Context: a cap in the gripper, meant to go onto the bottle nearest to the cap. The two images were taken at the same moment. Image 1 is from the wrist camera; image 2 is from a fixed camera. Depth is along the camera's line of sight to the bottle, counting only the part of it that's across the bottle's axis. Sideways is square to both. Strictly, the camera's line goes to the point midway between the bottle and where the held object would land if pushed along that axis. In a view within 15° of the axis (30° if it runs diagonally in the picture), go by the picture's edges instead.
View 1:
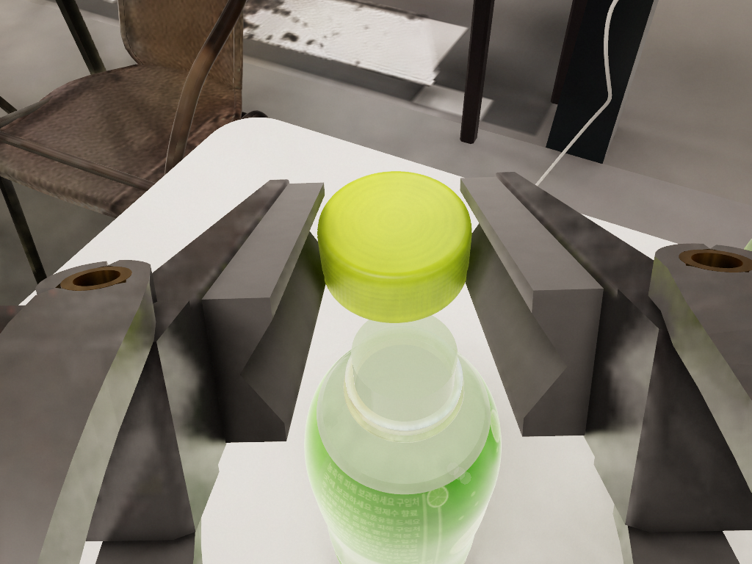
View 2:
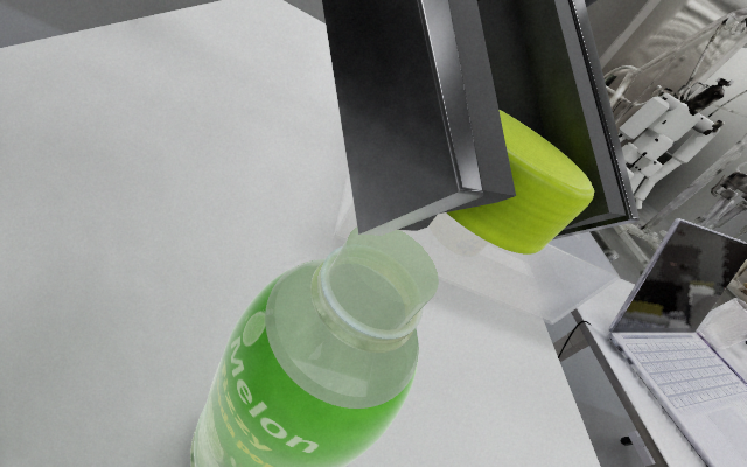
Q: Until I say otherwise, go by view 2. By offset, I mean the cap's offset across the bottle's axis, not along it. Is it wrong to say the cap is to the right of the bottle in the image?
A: No
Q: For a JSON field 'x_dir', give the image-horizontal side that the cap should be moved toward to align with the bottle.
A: left
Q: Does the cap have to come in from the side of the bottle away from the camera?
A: No
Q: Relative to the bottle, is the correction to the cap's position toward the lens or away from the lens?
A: Away from the lens
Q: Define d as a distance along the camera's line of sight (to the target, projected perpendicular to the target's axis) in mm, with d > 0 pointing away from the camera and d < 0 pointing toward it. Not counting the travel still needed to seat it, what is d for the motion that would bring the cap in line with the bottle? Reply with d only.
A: 1.5
